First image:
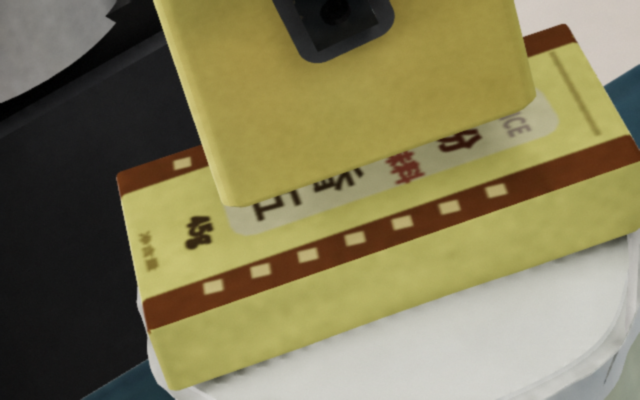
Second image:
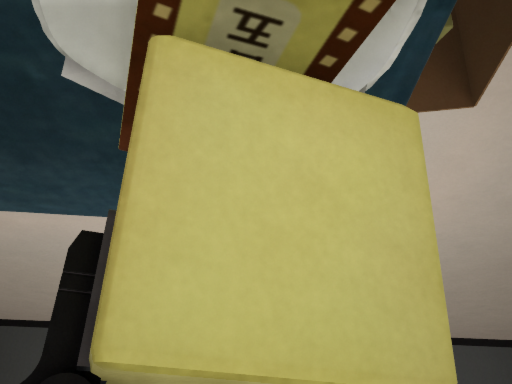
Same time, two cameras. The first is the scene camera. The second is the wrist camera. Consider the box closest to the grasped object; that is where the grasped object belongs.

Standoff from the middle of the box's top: 19.3 mm
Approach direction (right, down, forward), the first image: [0.24, 0.74, 0.62]
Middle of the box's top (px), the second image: (227, 80)
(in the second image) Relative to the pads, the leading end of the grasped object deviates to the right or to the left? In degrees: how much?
1.0 degrees right
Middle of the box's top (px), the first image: (367, 167)
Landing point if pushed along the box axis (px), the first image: (367, 139)
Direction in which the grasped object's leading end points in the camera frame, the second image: [0.05, -0.89, 0.45]
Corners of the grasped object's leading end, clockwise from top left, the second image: (156, 27), (419, 103), (304, 207), (128, 172)
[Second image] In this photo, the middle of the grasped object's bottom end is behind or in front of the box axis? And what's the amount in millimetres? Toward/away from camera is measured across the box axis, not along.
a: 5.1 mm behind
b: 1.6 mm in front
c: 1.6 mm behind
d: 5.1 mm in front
a
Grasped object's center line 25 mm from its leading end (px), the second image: (246, 216)
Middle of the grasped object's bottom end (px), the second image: (251, 143)
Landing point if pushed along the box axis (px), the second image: (254, 93)
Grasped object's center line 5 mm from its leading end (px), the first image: (343, 61)
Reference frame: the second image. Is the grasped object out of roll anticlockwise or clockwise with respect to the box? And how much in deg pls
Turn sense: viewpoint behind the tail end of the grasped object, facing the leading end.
0.6 degrees anticlockwise
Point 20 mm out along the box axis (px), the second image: (221, 133)
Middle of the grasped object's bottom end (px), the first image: (349, 78)
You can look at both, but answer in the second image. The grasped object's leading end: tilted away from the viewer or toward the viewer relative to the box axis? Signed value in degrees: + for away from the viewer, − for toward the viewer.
0.4
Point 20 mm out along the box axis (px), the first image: (347, 103)
